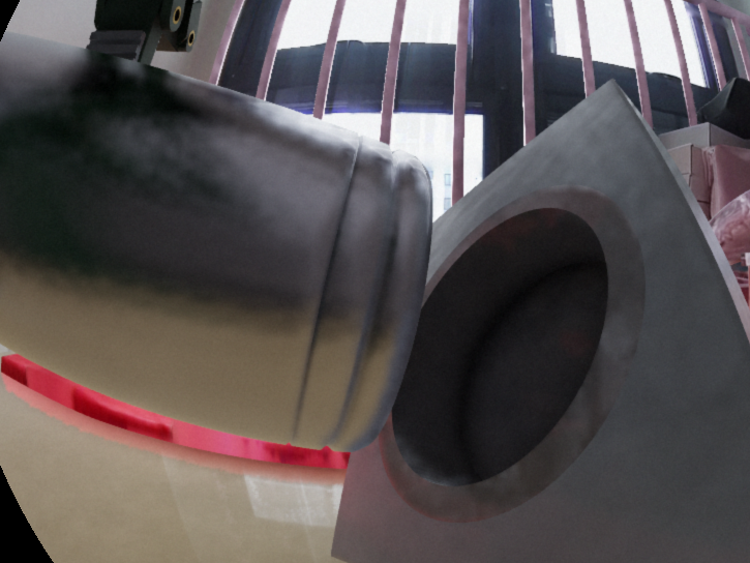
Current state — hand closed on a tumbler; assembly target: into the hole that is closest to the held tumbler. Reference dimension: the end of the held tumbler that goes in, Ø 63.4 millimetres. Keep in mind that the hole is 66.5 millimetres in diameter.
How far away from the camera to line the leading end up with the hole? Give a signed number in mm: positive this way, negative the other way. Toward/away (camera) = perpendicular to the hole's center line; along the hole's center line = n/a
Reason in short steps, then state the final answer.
Leading end at [376, 302], hole at [475, 333]
Gap along the axis ≈ 20.2 mm
Pushed straight in, it lands at [449, 343]
Its miss has a component of 17.7 px farther from the camera
Scale that way ≈ 2.22 px/mm
Offset = 17.7 / 2.22 = 8.0 mm
=> -8.0
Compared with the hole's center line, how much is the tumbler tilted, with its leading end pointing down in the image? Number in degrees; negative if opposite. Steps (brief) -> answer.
Leading end at [376, 302]
50 mm back along its center line: [155, 239]
If it were straight, that would be at [182, 169]
The difference has a component of 73.0 px down in the image
At about 5.02 px/mm, that's 73.0 / 5.02 = 14.5 mm
Its tail end leans asin(14.5 / 50) = 17° that way, so its leading end points up in the image
=> -17
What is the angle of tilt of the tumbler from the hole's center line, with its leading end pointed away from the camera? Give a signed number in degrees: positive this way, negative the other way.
-2
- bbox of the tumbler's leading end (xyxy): [343, 164, 439, 449]
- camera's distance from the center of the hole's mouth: 8.3 cm
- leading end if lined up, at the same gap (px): [399, 287]
